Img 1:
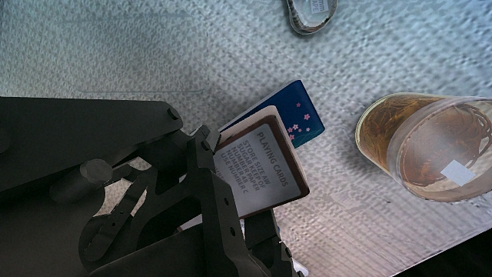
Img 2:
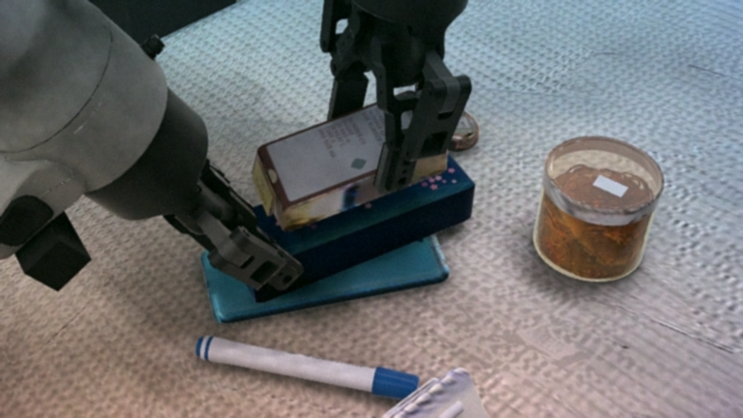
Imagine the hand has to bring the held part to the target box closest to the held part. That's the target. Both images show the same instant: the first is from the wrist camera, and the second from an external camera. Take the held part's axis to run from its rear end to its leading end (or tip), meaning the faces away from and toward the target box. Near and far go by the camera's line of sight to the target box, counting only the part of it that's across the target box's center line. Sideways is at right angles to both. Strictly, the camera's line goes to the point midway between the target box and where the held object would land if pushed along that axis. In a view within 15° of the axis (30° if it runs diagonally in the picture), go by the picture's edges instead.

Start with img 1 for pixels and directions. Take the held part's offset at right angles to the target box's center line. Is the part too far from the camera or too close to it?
Too far from the camera, by 2 mm.
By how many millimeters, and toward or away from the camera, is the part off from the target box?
2 mm away from the camera.
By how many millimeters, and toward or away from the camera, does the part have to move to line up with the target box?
2 mm toward the camera.
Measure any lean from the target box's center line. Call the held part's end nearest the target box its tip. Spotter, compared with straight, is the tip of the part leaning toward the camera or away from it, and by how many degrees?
Toward the camera, 6°
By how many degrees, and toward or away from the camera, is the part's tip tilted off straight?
6 degrees, toward the camera.
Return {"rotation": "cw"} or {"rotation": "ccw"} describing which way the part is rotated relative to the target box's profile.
{"rotation": "cw"}
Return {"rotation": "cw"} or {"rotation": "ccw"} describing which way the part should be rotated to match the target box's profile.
{"rotation": "ccw"}
